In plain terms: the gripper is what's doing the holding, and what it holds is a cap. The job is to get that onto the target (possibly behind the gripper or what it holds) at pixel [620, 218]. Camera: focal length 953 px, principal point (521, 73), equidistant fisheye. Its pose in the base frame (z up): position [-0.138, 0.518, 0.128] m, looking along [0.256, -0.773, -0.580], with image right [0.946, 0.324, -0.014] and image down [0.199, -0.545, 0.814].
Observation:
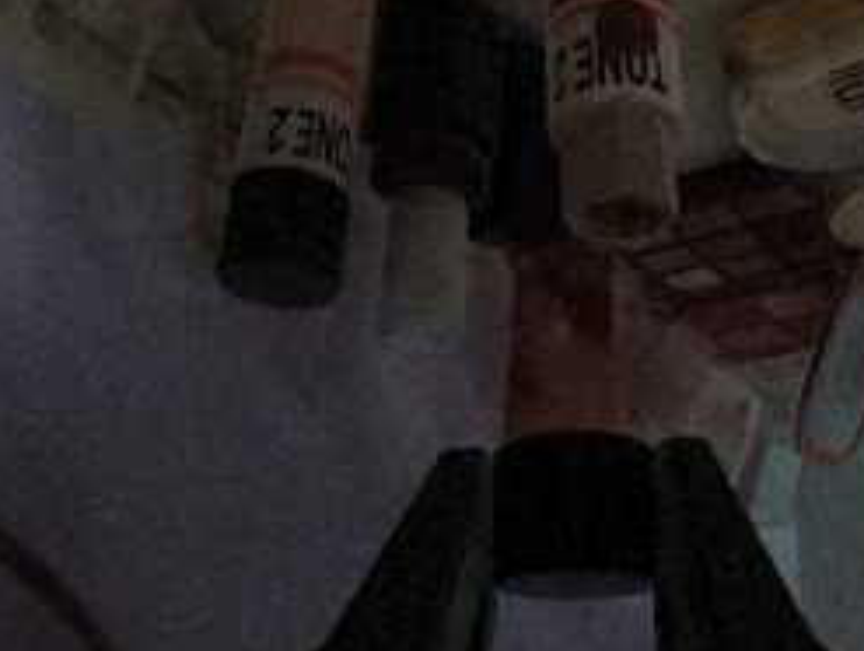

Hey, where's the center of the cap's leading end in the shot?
(574, 455)

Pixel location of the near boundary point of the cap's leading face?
(571, 427)

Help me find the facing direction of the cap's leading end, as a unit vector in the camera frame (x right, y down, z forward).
[0.01, -0.75, 0.66]

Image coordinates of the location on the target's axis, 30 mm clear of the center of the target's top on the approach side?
(628, 444)

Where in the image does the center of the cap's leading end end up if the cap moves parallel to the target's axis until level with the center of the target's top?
(572, 221)

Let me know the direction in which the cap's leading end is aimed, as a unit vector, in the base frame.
[0.03, -0.09, -1.00]

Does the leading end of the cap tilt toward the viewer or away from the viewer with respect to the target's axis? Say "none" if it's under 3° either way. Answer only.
away

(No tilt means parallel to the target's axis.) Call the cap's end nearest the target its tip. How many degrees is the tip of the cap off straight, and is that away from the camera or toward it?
6°, away from the camera

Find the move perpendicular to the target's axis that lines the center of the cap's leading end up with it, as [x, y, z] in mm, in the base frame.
[5.7, 2.8, 0.0]

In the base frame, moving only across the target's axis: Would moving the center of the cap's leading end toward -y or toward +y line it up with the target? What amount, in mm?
2.8 mm +y

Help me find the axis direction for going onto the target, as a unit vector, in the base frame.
[0.00, 0.00, -1.00]

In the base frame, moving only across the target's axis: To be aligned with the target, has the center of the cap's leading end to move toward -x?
no

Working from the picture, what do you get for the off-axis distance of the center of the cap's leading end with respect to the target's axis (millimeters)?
6.3
